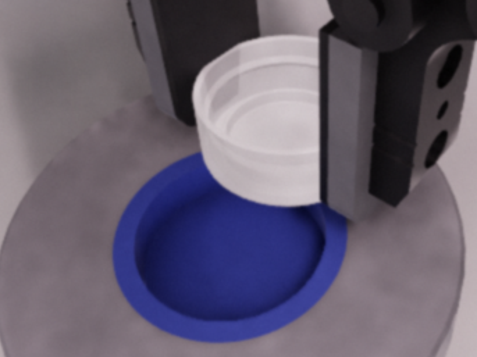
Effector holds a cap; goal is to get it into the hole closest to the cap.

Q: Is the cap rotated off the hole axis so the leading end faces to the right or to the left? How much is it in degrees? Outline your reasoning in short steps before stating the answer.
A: Leading end at (289, 145)
10 mm back along its center line: (288, 102)
If it were straight, that would be at (284, 107)
The difference has a component of 4.6 px to the right
At about 5.8 px/mm, that's 4.6 / 5.8 = 0.8 mm
Its tail end leans asin(0.8 / 10) = 5° that way, so its leading end points to the left
So: Left, 5°
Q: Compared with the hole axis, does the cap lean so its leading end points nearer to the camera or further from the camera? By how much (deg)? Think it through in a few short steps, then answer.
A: If it were straight, the cap would be seen about 41° from end-on
It's seen about 47° from end-on
Its tail end leans 47 - 41 = 6° further from the camera, so its leading end points nearer to the camera
So: Nearer, 6°
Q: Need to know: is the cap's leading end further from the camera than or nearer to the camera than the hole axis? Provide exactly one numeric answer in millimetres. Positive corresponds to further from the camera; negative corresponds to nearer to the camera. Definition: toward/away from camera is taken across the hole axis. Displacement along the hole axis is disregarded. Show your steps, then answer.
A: Leading end at (289, 145), hole at (230, 234)
Gap along the axis ≈ 2.0 mm
Pushed straight in, it lands at (289, 152)
Its miss has a component of 70.7 px further from the camera
Scale that way ≈ 4.47 px/mm
Offset = 70.7 / 4.47 = 15.8 mm
So: 15.8
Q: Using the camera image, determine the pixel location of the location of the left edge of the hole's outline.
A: (134, 251)
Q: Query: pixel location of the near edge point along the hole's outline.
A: (241, 319)
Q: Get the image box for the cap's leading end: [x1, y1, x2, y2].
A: [202, 91, 375, 208]
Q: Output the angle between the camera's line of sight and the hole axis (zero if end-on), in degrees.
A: 35°
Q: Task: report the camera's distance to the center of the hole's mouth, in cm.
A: 12.7 cm
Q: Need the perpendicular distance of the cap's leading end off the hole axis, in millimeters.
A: 20.3 mm
